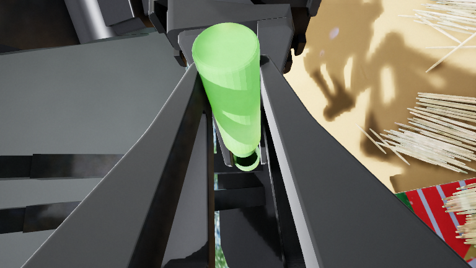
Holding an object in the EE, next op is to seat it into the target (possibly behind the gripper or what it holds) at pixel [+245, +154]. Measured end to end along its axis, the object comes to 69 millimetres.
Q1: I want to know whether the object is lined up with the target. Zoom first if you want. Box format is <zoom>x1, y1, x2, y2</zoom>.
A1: <zoom>200, 80, 310, 190</zoom>
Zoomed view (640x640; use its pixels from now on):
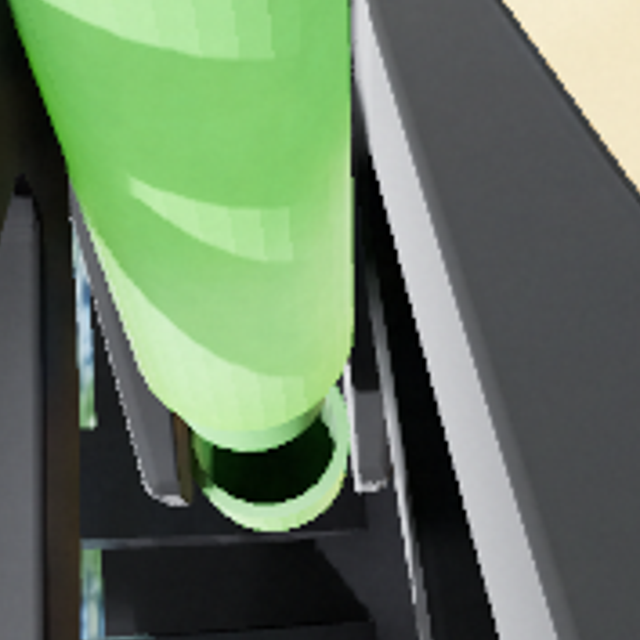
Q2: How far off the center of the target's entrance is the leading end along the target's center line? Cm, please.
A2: Unclear when looking along the axis: about 1.80 to 3.30 cm. A look from the side would help.
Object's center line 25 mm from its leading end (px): [226, 244]
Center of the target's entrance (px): [264, 432]
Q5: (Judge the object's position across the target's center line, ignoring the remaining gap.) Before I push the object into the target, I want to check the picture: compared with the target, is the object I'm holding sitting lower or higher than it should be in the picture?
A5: higher
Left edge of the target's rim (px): [192, 433]
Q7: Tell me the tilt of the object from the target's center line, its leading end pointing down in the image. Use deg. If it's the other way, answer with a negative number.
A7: 13.7
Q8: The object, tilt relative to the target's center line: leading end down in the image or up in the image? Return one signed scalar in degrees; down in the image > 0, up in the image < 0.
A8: 13.7
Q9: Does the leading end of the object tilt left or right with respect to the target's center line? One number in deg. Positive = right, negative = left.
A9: 1.4
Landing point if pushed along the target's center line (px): [262, 416]
